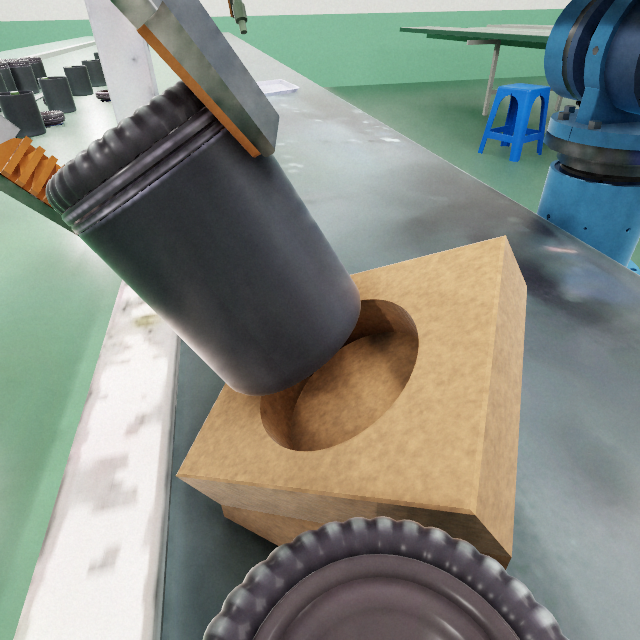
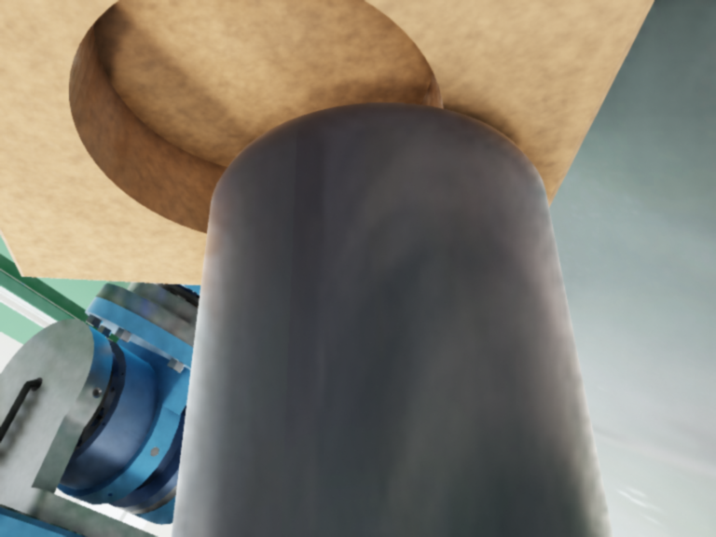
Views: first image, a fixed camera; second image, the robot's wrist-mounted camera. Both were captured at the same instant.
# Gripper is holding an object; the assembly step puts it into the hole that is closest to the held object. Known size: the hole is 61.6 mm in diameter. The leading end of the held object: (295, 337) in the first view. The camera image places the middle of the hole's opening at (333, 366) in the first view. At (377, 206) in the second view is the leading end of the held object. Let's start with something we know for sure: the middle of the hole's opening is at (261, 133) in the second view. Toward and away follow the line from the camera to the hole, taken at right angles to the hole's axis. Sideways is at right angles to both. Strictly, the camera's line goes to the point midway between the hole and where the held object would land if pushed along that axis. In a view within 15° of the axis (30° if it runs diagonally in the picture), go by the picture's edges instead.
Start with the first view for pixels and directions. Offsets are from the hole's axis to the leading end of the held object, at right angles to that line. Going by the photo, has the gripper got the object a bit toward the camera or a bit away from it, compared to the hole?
A bit away from the camera, 25.4 mm.
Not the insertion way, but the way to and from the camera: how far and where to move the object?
25.4 mm closer to the camera
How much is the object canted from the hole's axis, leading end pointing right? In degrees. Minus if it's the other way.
-3.2
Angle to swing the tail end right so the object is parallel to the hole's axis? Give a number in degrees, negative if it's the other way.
-3.2
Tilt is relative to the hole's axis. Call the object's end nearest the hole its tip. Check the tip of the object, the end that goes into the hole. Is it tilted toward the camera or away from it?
Toward the camera
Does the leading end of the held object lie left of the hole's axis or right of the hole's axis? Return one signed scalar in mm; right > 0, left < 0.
-3.0
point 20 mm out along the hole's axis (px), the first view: (299, 329)
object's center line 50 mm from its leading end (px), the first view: (211, 232)
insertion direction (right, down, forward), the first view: [0.54, 0.65, 0.54]
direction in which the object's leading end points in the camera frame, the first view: [0.53, 0.71, 0.47]
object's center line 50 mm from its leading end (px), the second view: (387, 480)
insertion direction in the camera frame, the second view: [-0.01, -0.82, 0.57]
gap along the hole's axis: 2.7 mm
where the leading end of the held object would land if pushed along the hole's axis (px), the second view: (376, 195)
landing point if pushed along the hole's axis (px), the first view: (299, 342)
